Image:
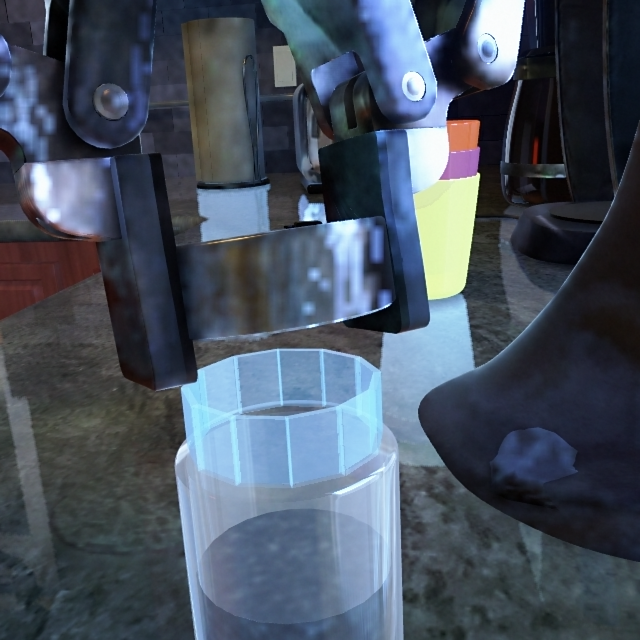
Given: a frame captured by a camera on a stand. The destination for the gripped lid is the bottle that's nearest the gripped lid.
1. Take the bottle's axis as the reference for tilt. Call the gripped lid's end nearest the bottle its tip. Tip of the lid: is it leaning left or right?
Right.
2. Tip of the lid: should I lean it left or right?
Left.
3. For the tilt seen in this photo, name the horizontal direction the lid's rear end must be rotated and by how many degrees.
Right, 5°
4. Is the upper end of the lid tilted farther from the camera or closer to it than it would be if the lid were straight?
farther
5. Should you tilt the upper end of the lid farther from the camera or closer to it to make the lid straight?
closer
